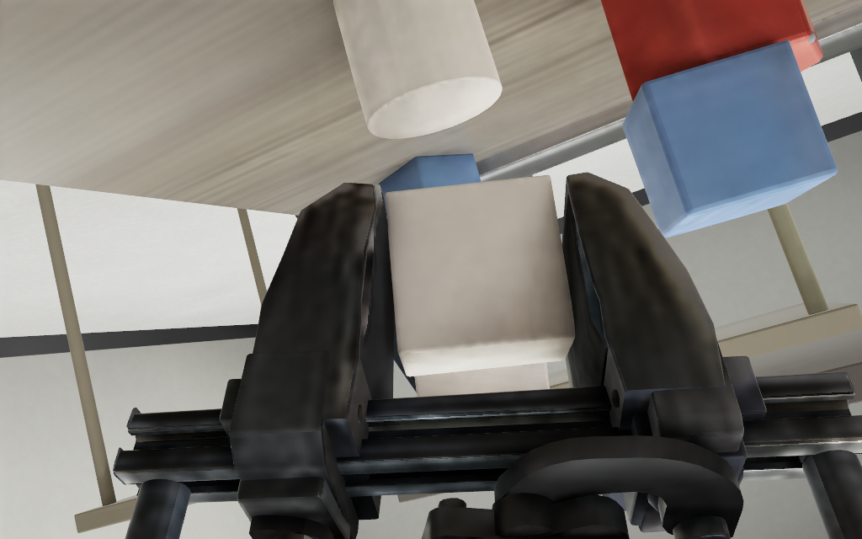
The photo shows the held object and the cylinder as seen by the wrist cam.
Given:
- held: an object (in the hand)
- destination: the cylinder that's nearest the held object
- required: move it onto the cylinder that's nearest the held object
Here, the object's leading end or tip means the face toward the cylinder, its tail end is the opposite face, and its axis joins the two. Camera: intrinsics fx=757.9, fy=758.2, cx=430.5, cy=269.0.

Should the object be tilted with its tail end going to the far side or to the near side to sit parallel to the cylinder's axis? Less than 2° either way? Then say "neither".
Far side
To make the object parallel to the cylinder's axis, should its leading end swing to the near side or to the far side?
Near side
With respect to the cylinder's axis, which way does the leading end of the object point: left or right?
Right
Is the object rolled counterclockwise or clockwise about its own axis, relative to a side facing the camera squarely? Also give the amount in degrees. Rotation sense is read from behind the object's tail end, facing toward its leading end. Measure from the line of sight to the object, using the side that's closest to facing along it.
Clockwise, 2°
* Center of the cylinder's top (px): (435, 111)
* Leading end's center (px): (468, 252)
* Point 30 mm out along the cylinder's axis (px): (474, 243)
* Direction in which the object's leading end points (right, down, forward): [-0.09, -0.92, 0.37]
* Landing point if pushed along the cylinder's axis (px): (427, 114)
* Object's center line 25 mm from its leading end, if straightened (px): (502, 367)
